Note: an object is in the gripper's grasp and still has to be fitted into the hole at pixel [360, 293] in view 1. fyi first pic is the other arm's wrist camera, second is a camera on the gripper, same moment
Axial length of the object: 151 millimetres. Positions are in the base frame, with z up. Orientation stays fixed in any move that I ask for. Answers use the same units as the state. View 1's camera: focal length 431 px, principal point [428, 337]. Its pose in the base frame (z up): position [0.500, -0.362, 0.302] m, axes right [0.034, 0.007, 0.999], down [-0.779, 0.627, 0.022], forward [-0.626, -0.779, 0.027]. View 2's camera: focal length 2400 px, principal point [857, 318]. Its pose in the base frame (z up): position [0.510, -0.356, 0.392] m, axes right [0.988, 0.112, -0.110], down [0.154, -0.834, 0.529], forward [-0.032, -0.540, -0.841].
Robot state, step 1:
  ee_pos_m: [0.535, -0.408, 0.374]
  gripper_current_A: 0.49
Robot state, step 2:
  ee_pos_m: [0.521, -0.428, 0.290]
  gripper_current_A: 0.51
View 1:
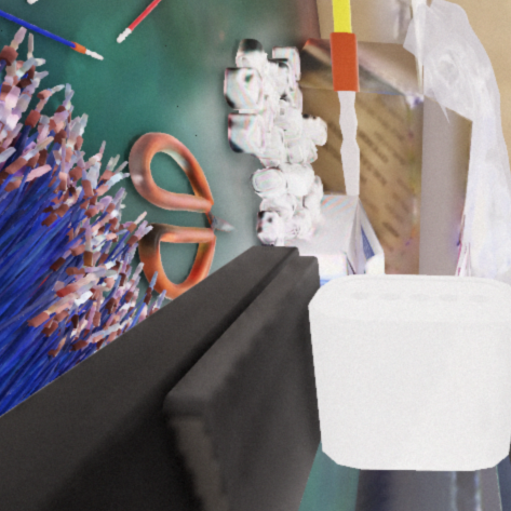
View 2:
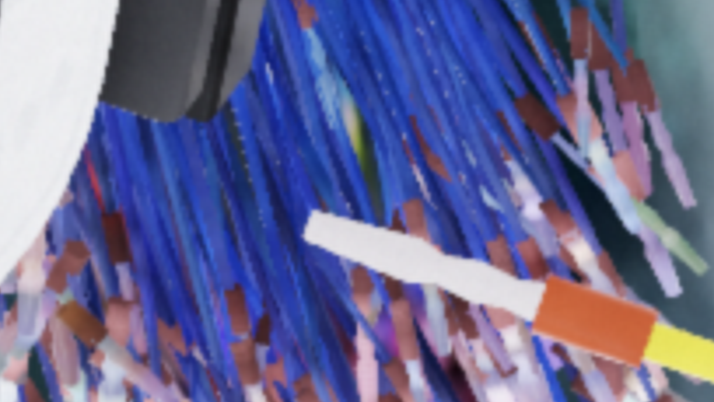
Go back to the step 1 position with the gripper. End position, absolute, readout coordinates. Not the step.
[0.535, -0.408, 0.374]
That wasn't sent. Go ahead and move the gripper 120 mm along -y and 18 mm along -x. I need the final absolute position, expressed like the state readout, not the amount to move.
[0.503, -0.548, 0.290]
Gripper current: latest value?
0.51 A
